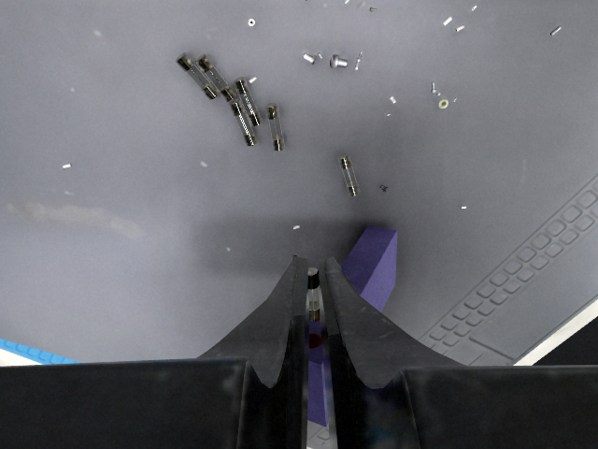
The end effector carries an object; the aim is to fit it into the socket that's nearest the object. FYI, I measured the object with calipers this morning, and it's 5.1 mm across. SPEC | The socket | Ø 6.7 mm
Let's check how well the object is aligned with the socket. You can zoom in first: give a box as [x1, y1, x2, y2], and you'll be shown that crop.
[270, 240, 380, 350]
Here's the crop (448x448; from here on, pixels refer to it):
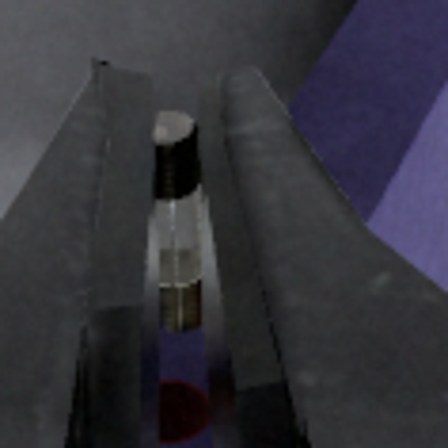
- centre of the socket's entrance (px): [168, 411]
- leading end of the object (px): [179, 314]
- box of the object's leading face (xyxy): [149, 294, 209, 336]
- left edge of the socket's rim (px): [129, 414]
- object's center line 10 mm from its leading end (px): [172, 221]
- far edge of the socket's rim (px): [166, 382]
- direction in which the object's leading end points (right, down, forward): [0.08, 0.85, 0.51]
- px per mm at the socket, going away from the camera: 8.7
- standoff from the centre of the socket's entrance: 0.0079 m
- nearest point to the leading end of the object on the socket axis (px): [162, 342]
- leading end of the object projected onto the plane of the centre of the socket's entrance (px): [185, 383]
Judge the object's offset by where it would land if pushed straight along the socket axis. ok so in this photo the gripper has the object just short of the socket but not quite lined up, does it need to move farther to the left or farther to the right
farther to the left
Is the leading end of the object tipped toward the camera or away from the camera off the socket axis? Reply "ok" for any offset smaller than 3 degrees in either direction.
ok
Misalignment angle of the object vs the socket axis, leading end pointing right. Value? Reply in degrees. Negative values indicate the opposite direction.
-0.1
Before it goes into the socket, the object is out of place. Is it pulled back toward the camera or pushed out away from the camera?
Pushed out
